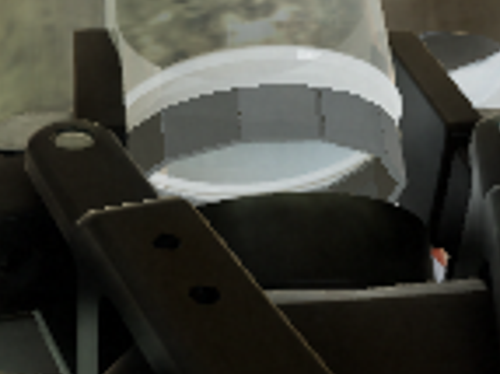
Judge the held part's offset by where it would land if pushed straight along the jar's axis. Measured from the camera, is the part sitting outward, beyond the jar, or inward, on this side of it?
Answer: Outward

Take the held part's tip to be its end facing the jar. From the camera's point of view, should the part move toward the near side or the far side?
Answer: Toward the near side.

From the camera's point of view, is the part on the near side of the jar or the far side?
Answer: The far side.
